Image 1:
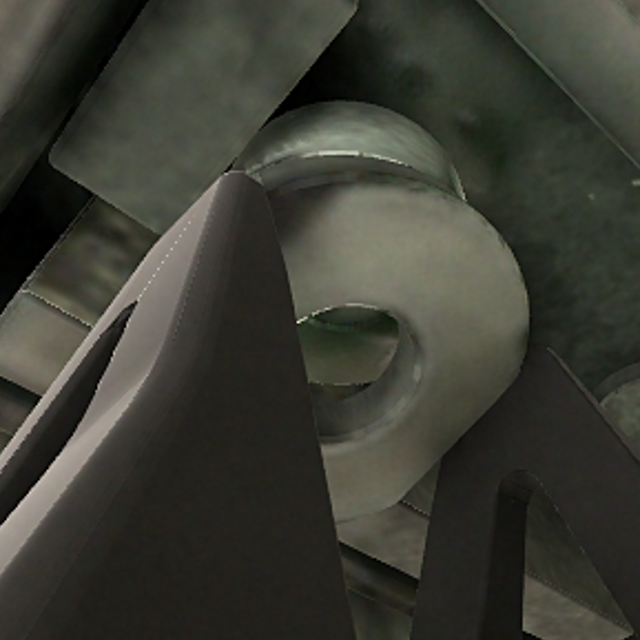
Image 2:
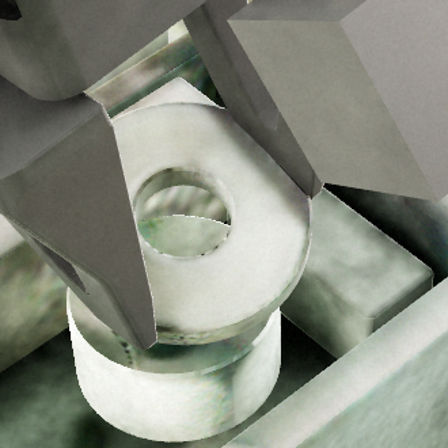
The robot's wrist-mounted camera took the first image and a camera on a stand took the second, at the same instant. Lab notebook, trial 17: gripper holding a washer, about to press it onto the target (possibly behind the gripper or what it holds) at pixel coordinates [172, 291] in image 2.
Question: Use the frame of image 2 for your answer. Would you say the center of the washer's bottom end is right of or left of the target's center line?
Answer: right
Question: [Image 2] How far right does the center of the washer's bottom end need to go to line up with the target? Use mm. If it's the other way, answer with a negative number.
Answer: -3.1
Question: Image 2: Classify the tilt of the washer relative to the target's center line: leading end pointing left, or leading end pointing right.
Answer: left
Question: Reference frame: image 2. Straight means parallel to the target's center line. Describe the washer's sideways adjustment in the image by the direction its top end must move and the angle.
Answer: Left, 2°
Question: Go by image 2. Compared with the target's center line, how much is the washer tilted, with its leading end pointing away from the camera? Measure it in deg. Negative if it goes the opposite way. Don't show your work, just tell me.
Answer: 16
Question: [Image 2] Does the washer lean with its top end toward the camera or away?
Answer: toward
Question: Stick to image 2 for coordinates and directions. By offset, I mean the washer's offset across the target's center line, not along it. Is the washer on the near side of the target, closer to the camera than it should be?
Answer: No
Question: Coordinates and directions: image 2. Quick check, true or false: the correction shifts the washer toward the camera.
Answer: True
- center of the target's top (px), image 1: [342, 284]
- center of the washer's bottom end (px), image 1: [328, 342]
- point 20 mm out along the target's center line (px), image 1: [337, 381]
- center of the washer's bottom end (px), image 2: [184, 229]
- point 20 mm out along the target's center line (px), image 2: [166, 219]
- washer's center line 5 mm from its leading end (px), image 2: [184, 216]
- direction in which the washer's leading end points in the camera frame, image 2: [-0.05, 0.43, 0.90]
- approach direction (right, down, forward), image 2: [0.02, 0.66, 0.75]
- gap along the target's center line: 16.4 mm
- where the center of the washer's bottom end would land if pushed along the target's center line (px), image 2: [188, 288]
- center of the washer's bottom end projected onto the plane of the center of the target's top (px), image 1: [333, 267]
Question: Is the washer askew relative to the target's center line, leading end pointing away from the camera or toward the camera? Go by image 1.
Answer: away
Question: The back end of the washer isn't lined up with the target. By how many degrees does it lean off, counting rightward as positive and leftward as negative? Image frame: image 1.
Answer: +15°
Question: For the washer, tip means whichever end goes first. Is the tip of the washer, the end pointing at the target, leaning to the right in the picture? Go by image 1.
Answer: No
